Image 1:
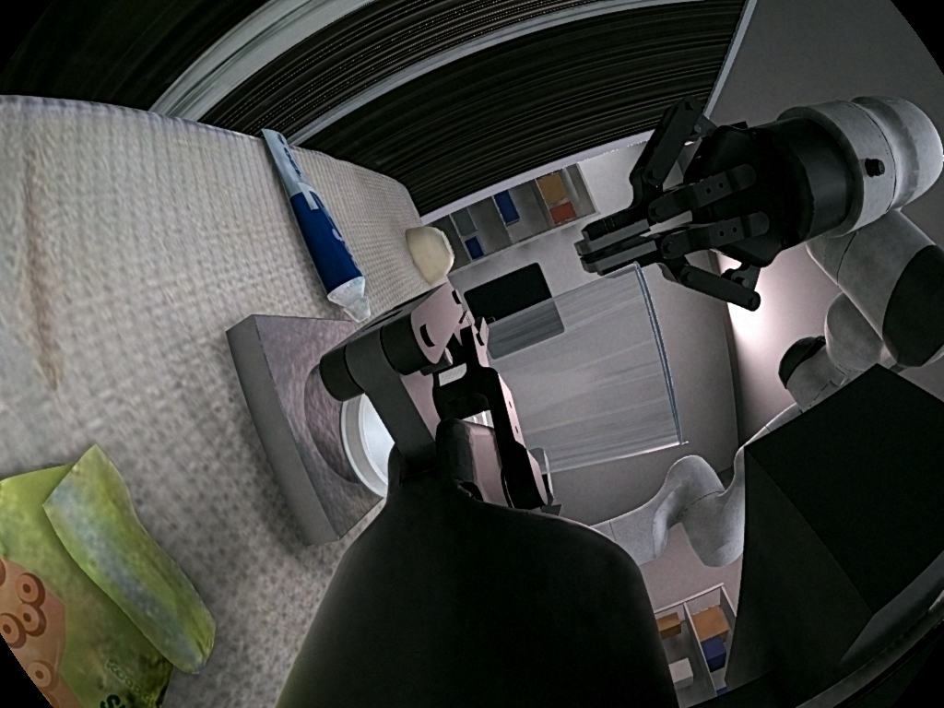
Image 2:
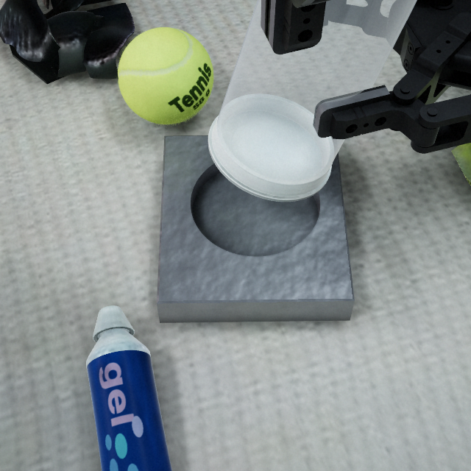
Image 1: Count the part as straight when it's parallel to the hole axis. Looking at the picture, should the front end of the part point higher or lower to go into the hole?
lower
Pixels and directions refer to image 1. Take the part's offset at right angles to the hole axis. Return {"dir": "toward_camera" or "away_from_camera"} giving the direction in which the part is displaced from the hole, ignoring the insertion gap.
{"dir": "toward_camera"}
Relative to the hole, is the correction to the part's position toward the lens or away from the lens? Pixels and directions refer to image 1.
Away from the lens
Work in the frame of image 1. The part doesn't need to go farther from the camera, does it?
Yes, it does.
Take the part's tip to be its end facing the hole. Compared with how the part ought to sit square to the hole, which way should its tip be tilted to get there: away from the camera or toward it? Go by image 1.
Toward it
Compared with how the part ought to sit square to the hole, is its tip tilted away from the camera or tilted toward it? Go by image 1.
Away from the camera
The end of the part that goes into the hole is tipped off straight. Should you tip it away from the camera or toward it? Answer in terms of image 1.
toward
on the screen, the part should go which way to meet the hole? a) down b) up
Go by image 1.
b
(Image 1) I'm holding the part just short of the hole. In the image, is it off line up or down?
down
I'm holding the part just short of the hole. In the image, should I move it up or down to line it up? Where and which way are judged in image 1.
up
